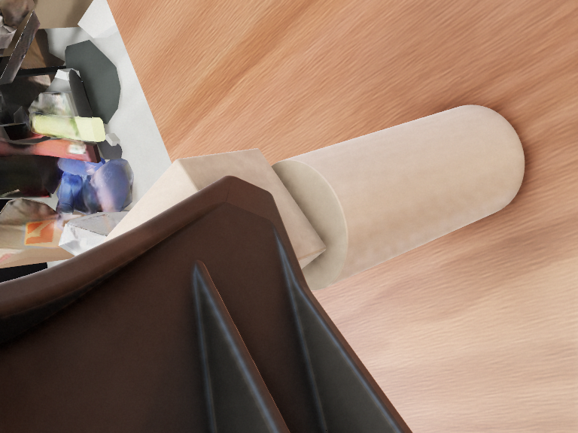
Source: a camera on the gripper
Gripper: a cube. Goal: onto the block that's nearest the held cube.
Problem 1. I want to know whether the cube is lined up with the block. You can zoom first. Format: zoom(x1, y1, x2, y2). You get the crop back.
zoom(160, 120, 390, 350)
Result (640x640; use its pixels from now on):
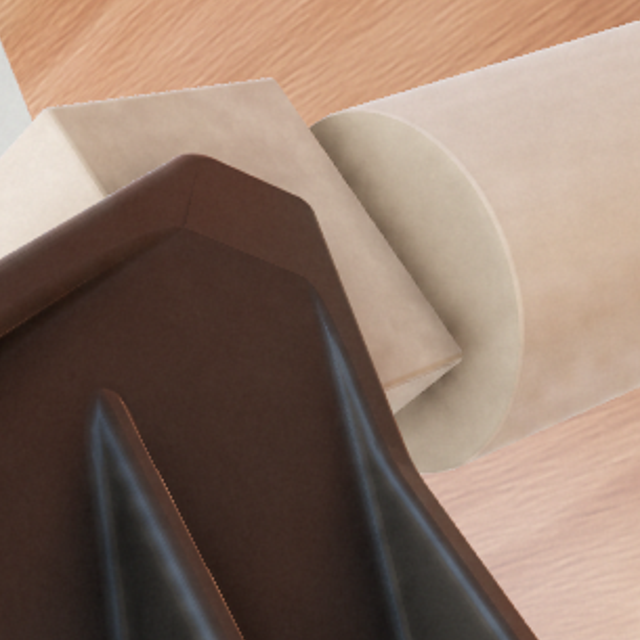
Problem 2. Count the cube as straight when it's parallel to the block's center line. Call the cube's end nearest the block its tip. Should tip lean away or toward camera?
toward
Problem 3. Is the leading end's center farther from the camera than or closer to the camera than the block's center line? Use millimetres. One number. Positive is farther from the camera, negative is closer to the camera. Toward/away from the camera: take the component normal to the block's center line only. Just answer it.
10.1
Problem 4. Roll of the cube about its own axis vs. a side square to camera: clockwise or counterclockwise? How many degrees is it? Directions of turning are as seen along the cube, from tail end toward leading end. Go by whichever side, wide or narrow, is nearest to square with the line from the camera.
19 degrees counterclockwise
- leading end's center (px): (258, 312)
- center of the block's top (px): (380, 294)
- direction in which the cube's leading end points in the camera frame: [0.53, -0.17, 0.83]
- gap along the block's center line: 5.1 mm
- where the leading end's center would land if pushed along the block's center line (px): (303, 298)
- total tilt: 16 degrees
